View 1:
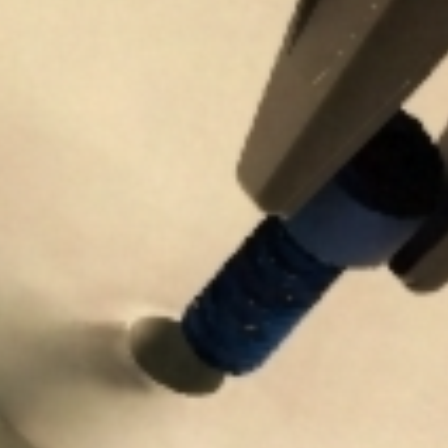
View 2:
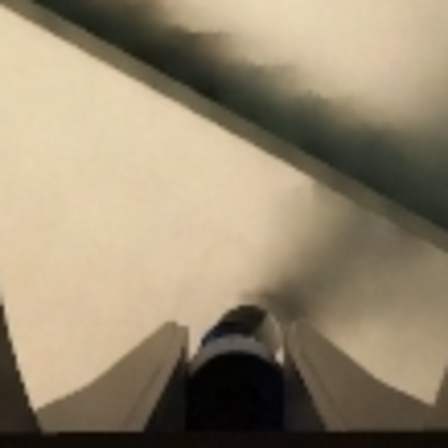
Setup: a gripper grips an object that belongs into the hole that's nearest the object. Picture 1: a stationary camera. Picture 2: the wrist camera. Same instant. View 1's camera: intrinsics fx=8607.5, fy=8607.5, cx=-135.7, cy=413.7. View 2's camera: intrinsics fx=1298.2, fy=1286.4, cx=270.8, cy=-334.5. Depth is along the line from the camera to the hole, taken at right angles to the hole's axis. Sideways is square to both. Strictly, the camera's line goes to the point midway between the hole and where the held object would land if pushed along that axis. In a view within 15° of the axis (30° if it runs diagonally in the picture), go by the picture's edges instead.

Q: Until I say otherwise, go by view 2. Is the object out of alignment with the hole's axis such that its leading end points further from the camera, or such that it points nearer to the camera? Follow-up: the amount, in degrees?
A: further, 10°

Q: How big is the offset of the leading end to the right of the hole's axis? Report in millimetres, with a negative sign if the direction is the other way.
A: -3

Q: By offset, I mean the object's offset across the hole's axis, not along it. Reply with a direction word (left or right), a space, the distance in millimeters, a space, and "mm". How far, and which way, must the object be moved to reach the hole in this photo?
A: right 3 mm

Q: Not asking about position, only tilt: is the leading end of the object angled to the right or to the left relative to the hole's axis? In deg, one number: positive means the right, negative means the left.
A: 0
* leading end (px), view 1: [221, 339]
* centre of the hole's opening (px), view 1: [176, 354]
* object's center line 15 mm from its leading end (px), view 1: [306, 241]
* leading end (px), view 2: [228, 353]
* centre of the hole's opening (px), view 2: [246, 341]
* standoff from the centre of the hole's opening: 3 mm
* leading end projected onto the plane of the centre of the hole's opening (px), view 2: [226, 343]
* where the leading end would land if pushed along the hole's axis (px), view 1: [203, 366]

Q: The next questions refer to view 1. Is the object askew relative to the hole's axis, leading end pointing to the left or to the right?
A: left

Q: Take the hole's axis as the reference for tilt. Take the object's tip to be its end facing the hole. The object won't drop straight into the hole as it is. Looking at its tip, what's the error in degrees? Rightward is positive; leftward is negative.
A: -5°

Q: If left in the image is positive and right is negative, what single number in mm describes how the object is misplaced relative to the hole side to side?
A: -2 mm

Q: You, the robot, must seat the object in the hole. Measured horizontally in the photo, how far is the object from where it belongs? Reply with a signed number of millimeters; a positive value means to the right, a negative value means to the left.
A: +2 mm
